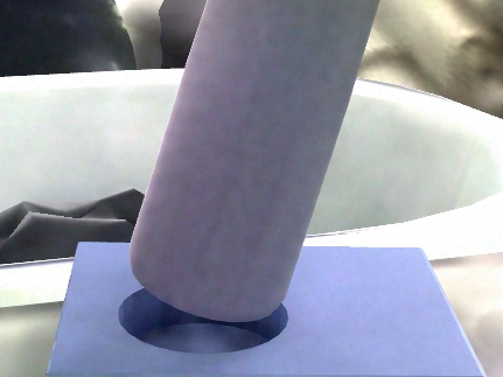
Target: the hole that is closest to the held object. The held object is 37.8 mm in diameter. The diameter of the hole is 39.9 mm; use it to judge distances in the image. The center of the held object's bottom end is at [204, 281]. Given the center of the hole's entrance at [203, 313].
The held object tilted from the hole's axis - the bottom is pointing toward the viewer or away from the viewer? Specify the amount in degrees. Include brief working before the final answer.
If it were straight, the held object would be seen about 66° from end-on
It's seen about 64° from end-on
Its top leans 66 - 64 = 2° toward the viewer, so its bottom points away from the viewer
=> Away, 2 degrees
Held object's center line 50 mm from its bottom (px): [268, 81]
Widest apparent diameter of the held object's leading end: 156 px
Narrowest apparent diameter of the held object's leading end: 70 px
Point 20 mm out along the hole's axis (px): [205, 234]
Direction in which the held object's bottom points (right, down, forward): [-0.29, 0.85, 0.43]
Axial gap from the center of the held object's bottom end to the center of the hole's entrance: 8.2 mm
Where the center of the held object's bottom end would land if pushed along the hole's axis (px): [203, 313]
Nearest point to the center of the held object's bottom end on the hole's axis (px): [204, 281]
